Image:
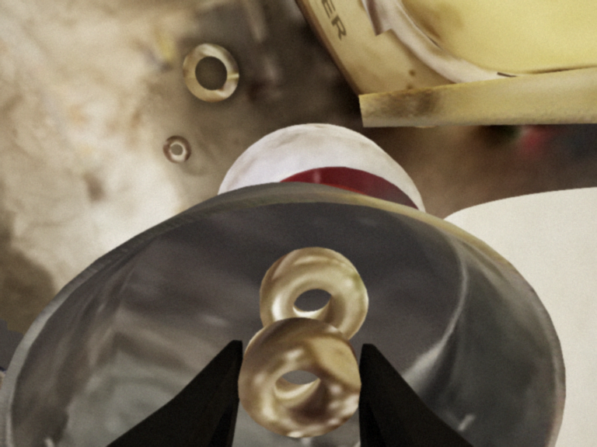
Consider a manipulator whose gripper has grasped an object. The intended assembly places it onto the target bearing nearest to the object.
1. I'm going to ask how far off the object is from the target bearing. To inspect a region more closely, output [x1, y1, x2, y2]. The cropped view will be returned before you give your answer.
[130, 137, 440, 447]
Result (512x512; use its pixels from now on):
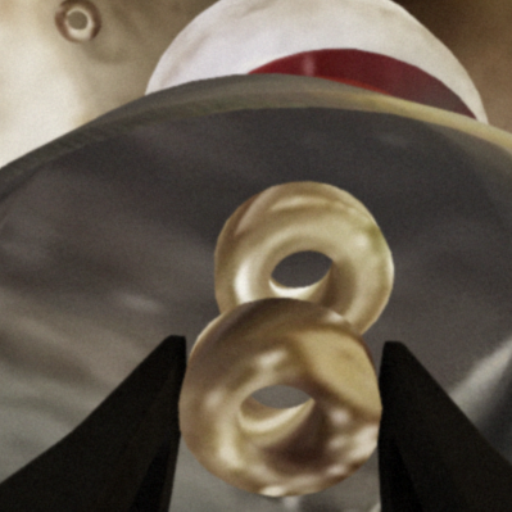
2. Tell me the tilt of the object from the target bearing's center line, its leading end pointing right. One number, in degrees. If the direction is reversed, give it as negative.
8
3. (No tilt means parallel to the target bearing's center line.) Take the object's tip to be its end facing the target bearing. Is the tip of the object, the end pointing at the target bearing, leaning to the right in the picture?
Yes
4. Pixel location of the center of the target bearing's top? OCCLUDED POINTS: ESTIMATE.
(305, 282)
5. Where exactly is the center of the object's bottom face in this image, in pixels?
(281, 378)
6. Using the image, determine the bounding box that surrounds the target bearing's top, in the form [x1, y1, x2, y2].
[214, 200, 392, 357]
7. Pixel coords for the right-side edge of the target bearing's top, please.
(393, 263)
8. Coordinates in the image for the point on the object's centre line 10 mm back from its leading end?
(279, 419)
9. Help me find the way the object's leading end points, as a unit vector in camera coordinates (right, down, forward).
[0.04, -0.34, 0.94]
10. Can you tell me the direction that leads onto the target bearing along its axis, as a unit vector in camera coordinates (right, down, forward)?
[-0.10, -0.34, 0.93]
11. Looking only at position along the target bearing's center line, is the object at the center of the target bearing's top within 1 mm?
no
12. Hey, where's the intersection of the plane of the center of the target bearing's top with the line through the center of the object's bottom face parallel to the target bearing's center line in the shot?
(267, 291)
